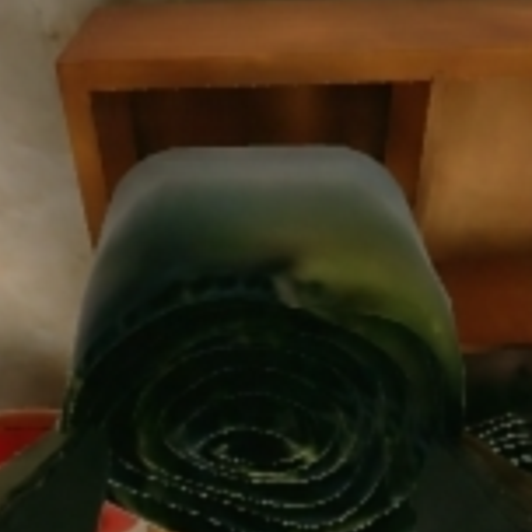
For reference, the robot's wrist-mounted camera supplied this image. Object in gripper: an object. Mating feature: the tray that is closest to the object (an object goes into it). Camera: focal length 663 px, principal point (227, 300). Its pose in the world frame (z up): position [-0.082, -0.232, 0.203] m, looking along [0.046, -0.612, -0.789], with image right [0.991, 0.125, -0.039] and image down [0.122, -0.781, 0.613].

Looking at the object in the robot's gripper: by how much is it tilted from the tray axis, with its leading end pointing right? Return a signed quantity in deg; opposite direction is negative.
0
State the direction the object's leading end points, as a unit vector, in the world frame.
[0.00, 0.00, -1.00]
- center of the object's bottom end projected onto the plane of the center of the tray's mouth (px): (256, 267)
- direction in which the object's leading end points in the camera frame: [0.04, -0.61, 0.79]
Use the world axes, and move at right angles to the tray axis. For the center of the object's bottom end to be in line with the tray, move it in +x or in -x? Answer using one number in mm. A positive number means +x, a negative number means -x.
-0.6
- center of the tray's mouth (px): (260, 233)
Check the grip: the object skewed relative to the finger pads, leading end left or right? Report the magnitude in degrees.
right, 1°
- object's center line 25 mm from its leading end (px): (255, 336)
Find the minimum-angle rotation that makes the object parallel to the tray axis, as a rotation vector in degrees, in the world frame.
[0, 0, 0]
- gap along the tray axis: 4.4 mm
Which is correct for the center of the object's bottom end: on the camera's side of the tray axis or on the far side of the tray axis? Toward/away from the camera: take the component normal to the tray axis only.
far side
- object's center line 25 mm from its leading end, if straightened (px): (255, 336)
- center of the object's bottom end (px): (256, 276)
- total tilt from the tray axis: 0°
